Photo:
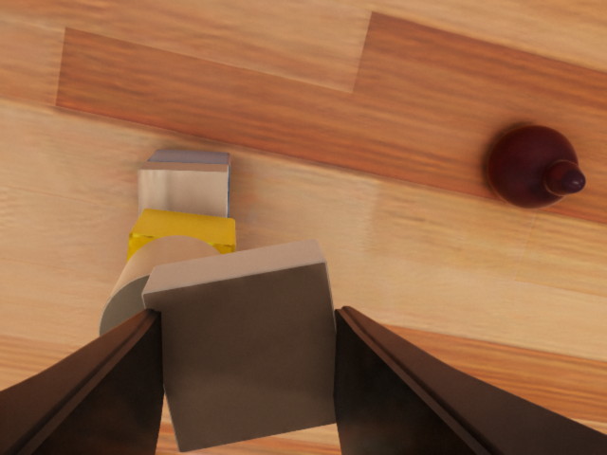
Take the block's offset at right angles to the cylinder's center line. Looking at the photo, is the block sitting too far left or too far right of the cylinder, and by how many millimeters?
Too far right, 16 mm
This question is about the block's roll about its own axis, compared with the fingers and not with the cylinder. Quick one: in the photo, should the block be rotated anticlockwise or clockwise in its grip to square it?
It should be rotated clockwise in its grip.
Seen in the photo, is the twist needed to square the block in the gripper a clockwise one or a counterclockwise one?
It's a clockwise twist.
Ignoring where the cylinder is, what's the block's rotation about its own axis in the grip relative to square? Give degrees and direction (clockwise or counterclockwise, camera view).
11° counterclockwise
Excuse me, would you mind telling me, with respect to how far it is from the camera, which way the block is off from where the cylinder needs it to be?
Too near the camera
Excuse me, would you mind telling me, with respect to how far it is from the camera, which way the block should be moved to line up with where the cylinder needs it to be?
Farther from the camera
